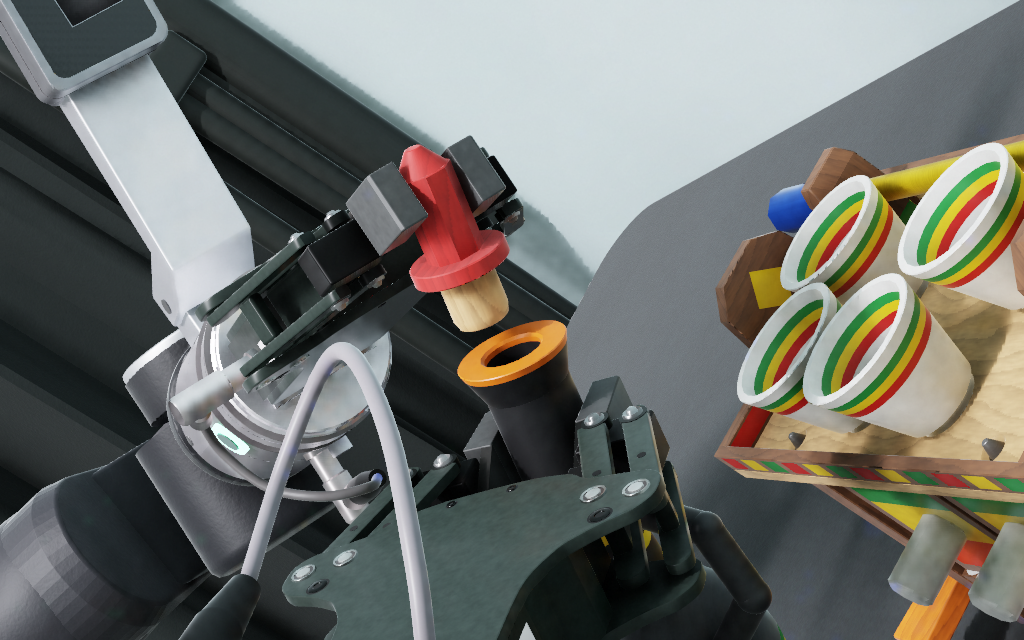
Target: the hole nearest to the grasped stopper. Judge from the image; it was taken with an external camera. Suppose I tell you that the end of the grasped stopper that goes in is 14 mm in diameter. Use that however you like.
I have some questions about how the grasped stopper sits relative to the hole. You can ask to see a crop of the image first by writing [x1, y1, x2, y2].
[350, 100, 650, 400]
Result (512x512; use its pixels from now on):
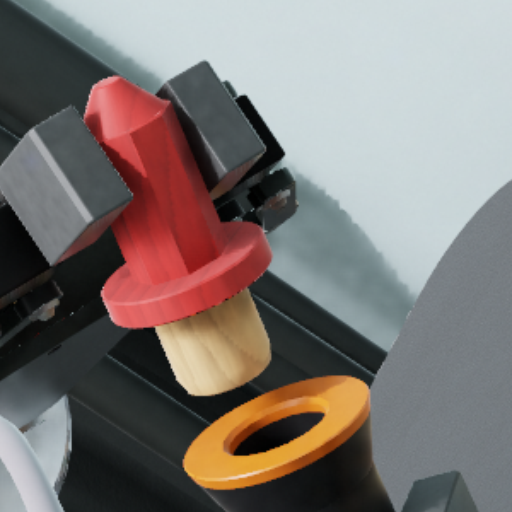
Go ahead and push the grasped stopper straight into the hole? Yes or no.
No. Shift the grasped stopper 3.0 mm to the right and 7.1 mm nearer to the camera. Then push it straight in.
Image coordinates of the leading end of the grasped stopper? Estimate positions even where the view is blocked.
(229, 374)
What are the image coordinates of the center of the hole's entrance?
(275, 426)
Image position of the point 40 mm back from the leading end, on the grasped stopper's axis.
(121, 117)
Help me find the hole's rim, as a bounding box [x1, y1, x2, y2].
[226, 398, 324, 453]
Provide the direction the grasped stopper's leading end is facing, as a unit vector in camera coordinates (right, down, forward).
[0.36, 0.87, 0.35]
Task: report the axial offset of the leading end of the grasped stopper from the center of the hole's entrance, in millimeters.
7.1 mm
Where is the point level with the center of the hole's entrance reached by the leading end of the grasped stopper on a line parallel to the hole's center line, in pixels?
(248, 418)
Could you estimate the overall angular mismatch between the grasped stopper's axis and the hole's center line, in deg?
1 degree
